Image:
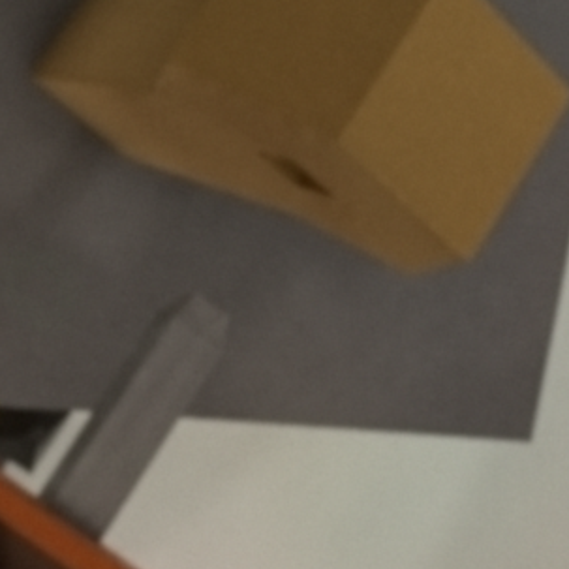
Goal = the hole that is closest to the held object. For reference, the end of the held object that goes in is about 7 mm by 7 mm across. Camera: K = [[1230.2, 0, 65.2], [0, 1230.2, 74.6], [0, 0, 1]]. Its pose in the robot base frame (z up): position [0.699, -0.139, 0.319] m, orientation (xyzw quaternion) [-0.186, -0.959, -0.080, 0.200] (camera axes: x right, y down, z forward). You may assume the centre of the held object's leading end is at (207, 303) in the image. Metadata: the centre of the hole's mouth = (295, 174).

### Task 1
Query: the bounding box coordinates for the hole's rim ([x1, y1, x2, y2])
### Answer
[256, 151, 336, 198]
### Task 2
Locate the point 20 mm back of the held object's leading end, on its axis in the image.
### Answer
(108, 456)
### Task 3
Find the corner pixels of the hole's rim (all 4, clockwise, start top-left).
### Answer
(256, 151), (293, 160), (336, 198), (297, 187)
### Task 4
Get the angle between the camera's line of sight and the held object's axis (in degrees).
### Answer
82.0
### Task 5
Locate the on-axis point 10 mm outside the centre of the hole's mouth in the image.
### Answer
(253, 238)
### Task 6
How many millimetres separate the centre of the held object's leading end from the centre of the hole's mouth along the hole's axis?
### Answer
22.0 mm
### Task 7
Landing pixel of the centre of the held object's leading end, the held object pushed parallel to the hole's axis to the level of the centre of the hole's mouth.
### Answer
(312, 144)
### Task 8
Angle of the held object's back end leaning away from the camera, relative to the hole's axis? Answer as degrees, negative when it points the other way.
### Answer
-1.9
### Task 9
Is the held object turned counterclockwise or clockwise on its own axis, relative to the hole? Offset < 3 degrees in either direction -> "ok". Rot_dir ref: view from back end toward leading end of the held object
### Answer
counterclockwise
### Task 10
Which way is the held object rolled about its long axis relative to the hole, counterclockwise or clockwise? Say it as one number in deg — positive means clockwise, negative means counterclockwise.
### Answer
-20.2
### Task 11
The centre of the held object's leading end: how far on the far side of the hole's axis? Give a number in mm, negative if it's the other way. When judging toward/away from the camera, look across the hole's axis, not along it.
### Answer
-17.3
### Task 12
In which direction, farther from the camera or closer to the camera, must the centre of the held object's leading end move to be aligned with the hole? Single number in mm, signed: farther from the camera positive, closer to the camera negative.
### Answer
17.3
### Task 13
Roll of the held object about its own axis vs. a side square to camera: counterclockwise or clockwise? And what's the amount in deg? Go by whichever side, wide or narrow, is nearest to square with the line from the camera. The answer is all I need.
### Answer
13.9 degrees clockwise
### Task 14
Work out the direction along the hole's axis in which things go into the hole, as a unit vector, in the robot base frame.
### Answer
[-0.86, -0.50, 0.00]
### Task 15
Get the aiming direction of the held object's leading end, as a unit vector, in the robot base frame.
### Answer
[-0.87, -0.49, -0.03]
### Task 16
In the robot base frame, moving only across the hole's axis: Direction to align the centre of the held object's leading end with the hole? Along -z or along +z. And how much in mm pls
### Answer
14.2 mm -z
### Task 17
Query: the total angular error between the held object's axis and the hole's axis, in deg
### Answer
1.9
